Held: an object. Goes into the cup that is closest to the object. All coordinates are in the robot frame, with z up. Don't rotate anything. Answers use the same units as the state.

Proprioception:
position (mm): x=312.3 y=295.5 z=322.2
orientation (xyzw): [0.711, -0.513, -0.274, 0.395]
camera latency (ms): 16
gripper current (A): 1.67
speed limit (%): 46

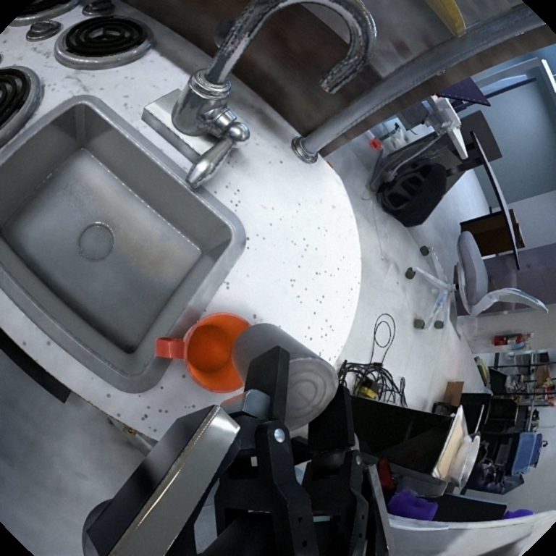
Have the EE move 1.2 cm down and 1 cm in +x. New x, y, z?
x=322.3 y=295.5 z=310.2
